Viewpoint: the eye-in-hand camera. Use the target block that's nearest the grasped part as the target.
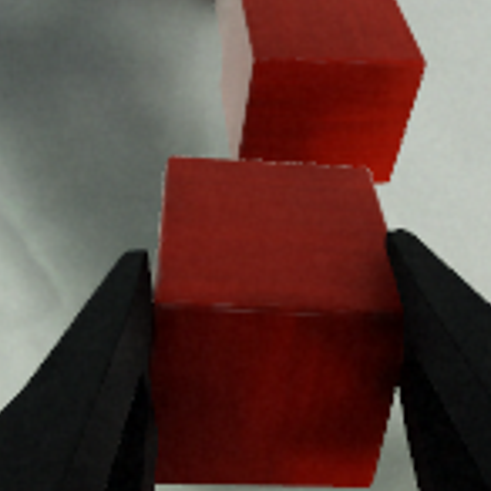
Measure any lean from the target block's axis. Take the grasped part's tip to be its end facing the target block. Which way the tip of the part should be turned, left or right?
It should be turned to the left.

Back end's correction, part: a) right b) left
a

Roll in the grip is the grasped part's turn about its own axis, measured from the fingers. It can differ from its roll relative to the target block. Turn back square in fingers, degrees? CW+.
-9°

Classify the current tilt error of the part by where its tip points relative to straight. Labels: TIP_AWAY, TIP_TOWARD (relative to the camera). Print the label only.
TIP_AWAY

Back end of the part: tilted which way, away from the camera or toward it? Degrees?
Toward the camera, 12°

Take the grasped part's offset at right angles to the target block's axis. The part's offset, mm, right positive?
-15.9 mm

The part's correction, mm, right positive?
15.9 mm
